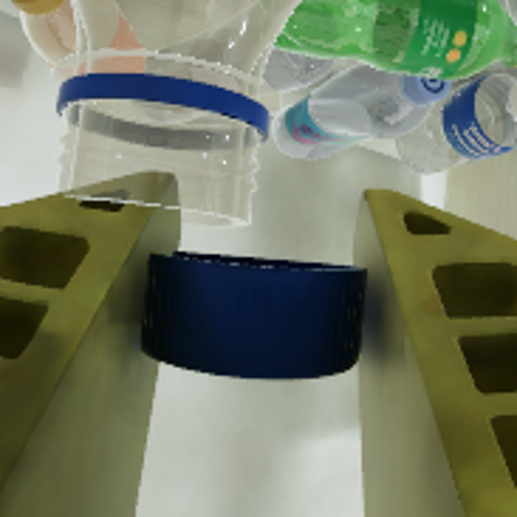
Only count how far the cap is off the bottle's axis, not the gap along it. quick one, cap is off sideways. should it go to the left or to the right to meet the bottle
to the left
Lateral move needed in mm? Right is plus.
-13.3 mm
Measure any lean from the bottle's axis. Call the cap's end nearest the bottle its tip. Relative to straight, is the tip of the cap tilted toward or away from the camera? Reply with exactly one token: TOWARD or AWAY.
TOWARD
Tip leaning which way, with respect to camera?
Toward the camera.
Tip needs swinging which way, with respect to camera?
Away from the camera.
